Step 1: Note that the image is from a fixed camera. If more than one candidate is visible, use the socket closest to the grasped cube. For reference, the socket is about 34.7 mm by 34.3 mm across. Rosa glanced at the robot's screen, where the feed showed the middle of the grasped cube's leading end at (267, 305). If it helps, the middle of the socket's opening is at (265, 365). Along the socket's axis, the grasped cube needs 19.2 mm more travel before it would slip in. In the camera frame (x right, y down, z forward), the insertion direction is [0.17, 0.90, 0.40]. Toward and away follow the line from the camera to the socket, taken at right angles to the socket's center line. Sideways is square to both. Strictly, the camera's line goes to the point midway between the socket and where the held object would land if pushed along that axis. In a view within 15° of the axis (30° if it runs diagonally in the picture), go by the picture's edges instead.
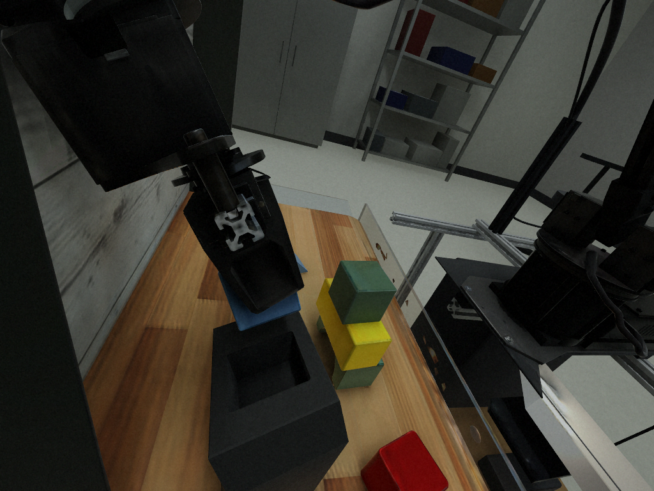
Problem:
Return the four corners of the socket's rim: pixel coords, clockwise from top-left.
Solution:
(226, 354), (292, 330), (311, 379), (228, 413)
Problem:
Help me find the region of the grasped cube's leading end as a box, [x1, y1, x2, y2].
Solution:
[237, 283, 302, 333]
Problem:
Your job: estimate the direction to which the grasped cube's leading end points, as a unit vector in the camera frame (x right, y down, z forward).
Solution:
[0.18, 0.91, 0.38]
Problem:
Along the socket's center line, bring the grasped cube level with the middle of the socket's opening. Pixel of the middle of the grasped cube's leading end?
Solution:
(276, 336)
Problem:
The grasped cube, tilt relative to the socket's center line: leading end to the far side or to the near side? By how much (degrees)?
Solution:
1 degree to the near side
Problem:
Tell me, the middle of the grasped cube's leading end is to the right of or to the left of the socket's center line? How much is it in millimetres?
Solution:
9.3 mm right
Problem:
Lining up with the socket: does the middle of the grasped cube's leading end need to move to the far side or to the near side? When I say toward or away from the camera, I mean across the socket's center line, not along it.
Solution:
Near side
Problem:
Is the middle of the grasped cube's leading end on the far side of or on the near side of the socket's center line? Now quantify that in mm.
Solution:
17.2 mm to the far side
